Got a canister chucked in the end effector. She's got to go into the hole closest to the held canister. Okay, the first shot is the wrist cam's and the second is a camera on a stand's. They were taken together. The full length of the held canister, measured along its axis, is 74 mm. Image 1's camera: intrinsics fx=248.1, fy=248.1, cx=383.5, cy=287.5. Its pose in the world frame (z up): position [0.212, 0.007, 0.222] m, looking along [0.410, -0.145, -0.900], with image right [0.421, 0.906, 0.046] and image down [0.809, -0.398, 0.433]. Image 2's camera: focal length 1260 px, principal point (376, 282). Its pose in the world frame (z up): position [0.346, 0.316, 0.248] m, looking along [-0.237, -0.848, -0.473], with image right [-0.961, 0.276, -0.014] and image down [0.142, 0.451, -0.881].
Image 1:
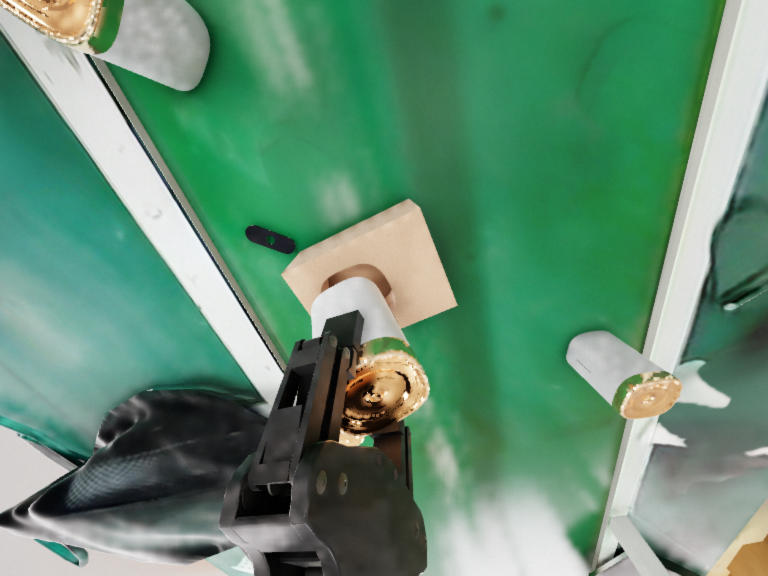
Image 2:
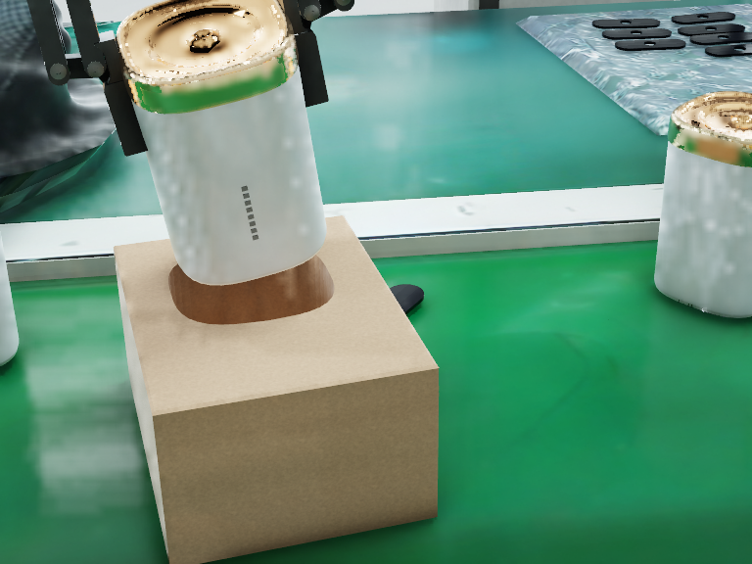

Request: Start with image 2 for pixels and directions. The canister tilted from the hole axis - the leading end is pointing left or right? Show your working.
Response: Leading end at (248, 233)
50 mm back along its center line: (218, 102)
If it were straight, that would be at (238, 85)
The difference has a component of 20.4 px left
At about 3.36 px/mm, that's 20.4 / 3.36 = 6.1 mm
Its tail end leans asin(6.1 / 50) = 7° that way, so its leading end points right
Answer: Right
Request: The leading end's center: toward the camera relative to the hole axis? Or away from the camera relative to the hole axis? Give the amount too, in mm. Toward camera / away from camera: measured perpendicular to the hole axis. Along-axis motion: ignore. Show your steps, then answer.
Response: Image 2: leading end at (248, 233), hole at (250, 282)
Image 1: leading end at (351, 310), hole at (358, 298)
Let g be the gap along the axis, d the offset away from image 2's camera, and s the offset to the right in image 2
s ≈ 0.3 mm
In image 2 it looks 15.5 mm out along the axis: 0.88 g + 0.47 d = 15.5
In image 1 it looks -4.6 mm across the axis (right is positive): -0.92 d - 0.39 s = -4.6
Solving: g = 15.0 mm, d = 4.9 mm
Answer: Away, 4.9 mm
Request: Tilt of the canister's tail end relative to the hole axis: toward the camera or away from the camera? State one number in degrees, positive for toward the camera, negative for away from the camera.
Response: 12
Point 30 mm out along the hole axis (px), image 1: (356, 320)
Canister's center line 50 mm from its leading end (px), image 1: (366, 361)
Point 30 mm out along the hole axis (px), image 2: (244, 197)
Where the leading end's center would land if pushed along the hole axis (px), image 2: (251, 275)
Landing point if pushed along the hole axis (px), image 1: (352, 300)
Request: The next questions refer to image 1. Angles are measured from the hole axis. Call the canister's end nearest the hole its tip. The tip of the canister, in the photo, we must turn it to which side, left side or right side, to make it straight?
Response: right
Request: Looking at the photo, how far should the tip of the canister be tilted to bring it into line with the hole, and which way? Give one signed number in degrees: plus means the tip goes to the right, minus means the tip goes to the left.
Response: 14°
